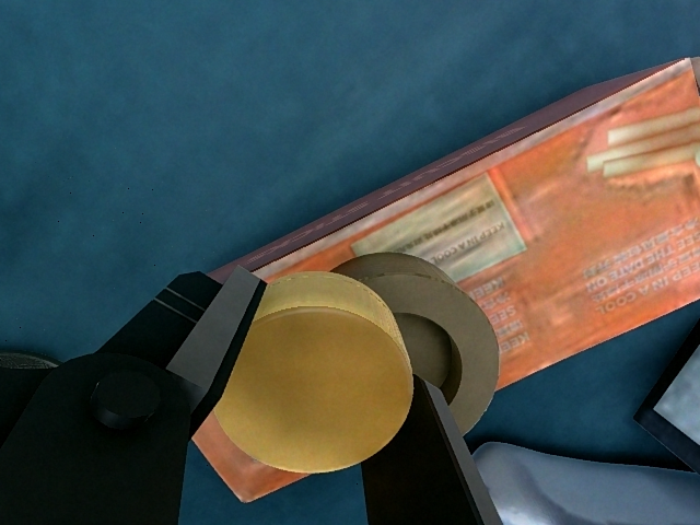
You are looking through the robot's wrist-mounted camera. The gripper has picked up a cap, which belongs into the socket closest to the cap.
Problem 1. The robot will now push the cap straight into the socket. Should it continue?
No. Tilt the cap's rear end 3.8° to the near side, pivoting on its leading end. Move the cap 2.00 cm right and 2.40 cm to the far side. Then slide it straight in.
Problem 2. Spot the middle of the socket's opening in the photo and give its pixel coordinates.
[395, 375]
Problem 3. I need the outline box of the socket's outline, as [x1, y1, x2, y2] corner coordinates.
[328, 312, 462, 432]
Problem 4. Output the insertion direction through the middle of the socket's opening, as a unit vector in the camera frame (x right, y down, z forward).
[-0.05, -0.26, 0.97]
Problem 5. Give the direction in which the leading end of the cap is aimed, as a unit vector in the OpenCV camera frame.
[-0.06, -0.32, 0.95]
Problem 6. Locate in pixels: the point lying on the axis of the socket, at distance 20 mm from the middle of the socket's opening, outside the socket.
[408, 418]
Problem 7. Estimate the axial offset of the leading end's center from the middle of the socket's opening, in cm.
2.21
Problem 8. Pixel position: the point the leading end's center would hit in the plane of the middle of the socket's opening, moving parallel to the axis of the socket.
[319, 313]
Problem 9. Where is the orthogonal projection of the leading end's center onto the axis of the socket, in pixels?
[409, 423]
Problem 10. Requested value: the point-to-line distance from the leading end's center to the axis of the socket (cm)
3.12
